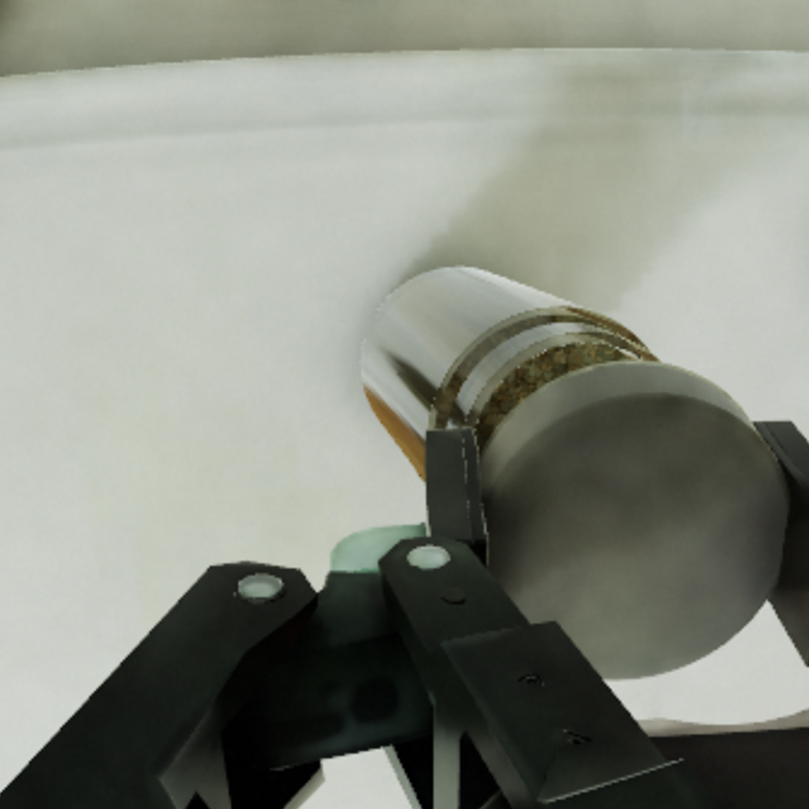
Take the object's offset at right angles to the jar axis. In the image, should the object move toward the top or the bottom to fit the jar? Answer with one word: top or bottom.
top

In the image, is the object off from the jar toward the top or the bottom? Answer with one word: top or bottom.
bottom

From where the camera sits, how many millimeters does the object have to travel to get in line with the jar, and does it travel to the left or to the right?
1.7 mm, to the left

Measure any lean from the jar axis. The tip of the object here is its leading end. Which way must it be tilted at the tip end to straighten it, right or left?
left

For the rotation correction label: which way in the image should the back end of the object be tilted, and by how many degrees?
Right, 10°

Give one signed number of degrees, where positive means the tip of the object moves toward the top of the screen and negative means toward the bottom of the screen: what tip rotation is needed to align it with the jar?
-9

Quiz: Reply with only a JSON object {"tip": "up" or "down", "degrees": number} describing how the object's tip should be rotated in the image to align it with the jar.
{"tip": "down", "degrees": 9}

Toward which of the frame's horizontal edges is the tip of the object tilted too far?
Toward the top edge
